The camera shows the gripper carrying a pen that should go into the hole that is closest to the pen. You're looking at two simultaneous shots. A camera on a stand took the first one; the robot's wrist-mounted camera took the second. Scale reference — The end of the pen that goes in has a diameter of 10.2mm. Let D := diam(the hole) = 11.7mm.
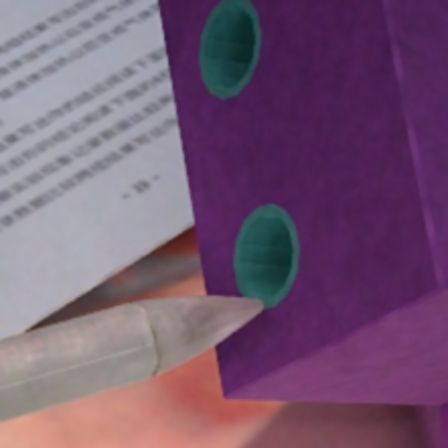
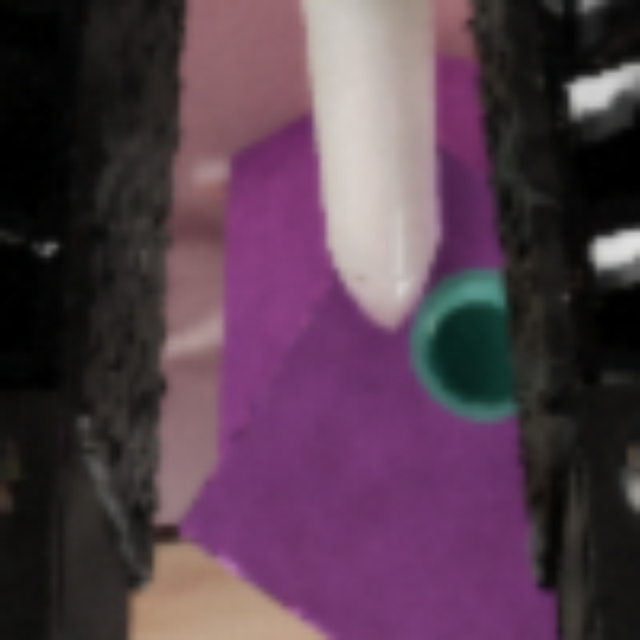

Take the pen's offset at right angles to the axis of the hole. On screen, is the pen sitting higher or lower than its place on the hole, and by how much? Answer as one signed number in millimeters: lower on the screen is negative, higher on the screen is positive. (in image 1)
-6 mm
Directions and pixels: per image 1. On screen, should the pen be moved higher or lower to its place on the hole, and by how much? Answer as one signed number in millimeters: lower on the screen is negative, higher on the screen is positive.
+6 mm
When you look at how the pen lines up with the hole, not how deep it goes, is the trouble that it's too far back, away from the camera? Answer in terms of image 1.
No
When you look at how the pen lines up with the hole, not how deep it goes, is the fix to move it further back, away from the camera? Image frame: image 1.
Yes
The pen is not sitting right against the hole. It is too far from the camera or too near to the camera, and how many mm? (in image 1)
Too near to the camera, by 7 mm.
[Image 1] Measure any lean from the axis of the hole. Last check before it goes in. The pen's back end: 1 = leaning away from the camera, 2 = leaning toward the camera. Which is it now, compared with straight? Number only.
1
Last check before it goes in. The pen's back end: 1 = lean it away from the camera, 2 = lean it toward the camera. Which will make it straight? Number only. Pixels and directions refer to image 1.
2
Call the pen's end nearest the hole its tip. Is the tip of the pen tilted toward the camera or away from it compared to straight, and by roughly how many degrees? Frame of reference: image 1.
Toward the camera, 13°
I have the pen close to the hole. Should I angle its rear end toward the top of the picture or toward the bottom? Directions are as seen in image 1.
Top
